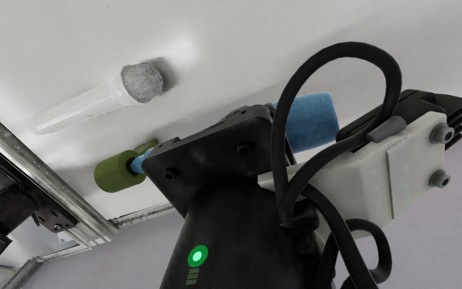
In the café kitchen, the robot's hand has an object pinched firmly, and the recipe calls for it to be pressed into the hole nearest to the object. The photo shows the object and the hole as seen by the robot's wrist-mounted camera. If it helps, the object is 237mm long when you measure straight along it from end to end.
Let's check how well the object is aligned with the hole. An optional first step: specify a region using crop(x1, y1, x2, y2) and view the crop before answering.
crop(90, 110, 190, 210)
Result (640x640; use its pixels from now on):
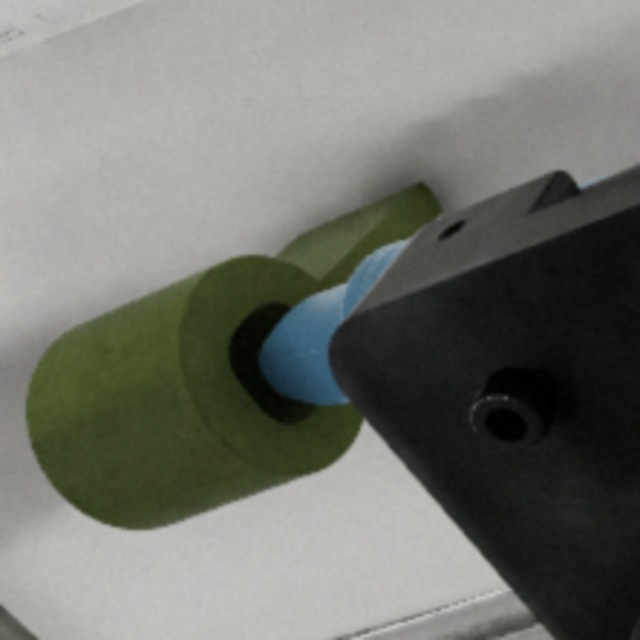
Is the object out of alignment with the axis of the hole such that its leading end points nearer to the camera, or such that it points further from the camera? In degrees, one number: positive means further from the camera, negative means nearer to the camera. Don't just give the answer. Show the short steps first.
If it were straight, the object would be seen about 47° from end-on
It's seen about 35° from end-on
Its rear end leans 47 - 35 = 12° nearer to the camera, so its leading end points further from the camera
Final answer: 12
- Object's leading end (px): (296, 356)
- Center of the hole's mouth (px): (283, 362)
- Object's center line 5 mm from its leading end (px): (311, 352)
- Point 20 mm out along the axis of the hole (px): (358, 332)
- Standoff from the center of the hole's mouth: 3.5 mm
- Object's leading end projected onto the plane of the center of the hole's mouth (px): (283, 361)
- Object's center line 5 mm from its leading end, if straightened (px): (314, 349)
